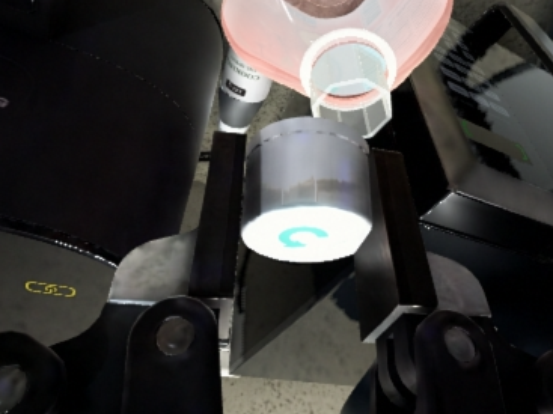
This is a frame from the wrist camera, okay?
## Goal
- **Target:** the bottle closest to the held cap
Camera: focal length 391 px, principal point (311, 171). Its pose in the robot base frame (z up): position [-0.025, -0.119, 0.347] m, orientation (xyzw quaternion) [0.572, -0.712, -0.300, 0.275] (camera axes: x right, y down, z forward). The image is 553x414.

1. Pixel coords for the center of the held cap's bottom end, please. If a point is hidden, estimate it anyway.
(308, 156)
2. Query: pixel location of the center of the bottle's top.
(351, 112)
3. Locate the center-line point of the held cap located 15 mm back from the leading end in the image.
(308, 207)
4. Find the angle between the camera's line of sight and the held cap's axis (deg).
53 degrees
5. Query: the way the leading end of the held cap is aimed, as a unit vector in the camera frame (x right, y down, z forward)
[-0.01, -0.83, 0.56]
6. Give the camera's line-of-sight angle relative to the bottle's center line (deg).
40 degrees
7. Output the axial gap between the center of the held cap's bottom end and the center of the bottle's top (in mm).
22.2 mm
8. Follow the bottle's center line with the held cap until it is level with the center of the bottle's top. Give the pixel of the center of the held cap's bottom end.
(305, 101)
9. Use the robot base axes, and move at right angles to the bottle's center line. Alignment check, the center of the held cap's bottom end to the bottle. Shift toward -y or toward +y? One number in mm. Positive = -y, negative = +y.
13.0
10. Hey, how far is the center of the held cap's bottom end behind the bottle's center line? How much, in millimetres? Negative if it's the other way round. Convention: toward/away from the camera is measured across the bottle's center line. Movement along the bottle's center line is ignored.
-6.3
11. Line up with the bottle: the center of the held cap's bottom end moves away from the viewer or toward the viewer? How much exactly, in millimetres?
Away, 6.3 mm
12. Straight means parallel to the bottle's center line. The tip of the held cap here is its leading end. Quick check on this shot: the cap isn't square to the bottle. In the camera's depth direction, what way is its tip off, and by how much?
Toward the camera, 7°
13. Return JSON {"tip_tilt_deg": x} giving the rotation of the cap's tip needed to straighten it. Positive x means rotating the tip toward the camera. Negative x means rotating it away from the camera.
{"tip_tilt_deg": -7}
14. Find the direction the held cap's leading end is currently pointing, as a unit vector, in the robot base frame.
[0.12, -0.06, -0.99]
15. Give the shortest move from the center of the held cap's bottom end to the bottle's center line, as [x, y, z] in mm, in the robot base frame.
[-7.2, -13.0, 0.0]
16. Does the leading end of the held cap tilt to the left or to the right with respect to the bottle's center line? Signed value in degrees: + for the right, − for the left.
3
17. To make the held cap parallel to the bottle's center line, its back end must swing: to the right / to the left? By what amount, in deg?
Right, 3 degrees
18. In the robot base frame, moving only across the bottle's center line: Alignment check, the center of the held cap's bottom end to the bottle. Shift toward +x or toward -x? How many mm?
-x, 7.2 mm
